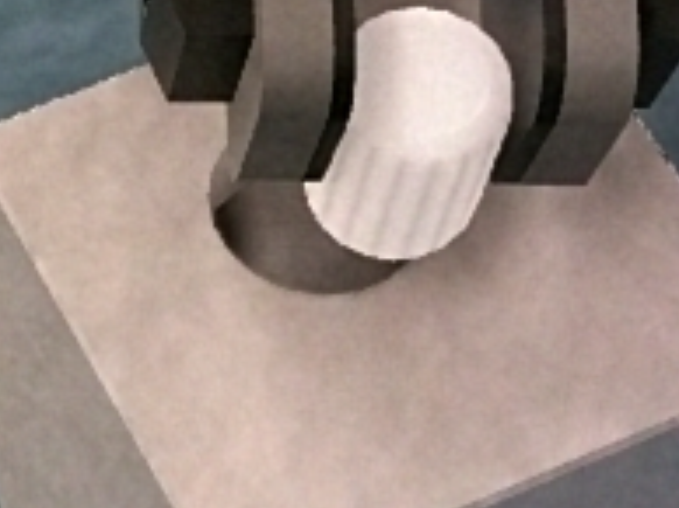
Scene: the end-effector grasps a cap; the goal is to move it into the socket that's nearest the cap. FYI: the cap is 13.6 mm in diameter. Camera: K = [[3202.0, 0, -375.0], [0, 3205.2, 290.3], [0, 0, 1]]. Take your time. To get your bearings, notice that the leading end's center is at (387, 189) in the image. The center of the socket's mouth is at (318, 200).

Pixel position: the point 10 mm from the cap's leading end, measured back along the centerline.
(407, 131)
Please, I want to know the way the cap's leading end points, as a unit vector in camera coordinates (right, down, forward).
[0.06, 0.42, 0.90]
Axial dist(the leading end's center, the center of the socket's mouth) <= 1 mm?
no
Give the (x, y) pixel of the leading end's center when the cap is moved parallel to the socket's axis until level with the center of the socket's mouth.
(364, 271)
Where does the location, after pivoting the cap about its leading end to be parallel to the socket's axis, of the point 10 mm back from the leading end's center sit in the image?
(407, 121)
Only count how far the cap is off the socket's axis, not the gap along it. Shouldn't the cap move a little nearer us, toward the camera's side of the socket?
No
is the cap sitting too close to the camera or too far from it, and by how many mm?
too close to the camera, 5.7 mm
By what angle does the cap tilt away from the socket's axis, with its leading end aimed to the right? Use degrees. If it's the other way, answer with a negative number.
-1
